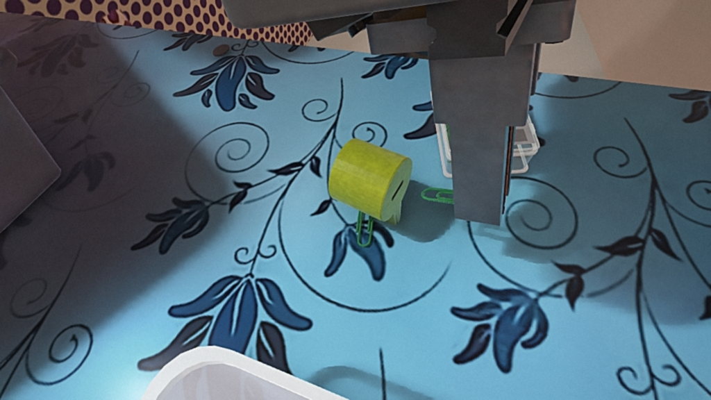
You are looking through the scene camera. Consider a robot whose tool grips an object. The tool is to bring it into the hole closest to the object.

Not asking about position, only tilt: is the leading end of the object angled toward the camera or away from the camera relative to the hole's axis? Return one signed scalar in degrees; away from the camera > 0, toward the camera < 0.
+13
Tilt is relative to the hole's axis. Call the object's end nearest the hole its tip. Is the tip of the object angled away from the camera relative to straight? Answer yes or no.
yes
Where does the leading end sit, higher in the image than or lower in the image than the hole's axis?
Higher
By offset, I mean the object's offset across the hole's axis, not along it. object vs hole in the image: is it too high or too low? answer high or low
high
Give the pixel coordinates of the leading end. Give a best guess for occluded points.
(421, 192)
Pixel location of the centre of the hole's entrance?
(397, 190)
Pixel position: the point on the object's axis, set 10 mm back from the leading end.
(445, 195)
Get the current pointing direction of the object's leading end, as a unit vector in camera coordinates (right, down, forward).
[-0.82, -0.14, 0.56]
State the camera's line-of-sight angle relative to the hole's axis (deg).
75°
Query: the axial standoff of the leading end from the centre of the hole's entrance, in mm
10.1 mm
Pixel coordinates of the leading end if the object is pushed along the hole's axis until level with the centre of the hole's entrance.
(399, 183)
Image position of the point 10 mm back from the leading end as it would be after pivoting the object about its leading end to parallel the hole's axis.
(444, 201)
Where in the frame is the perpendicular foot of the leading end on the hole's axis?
(419, 199)
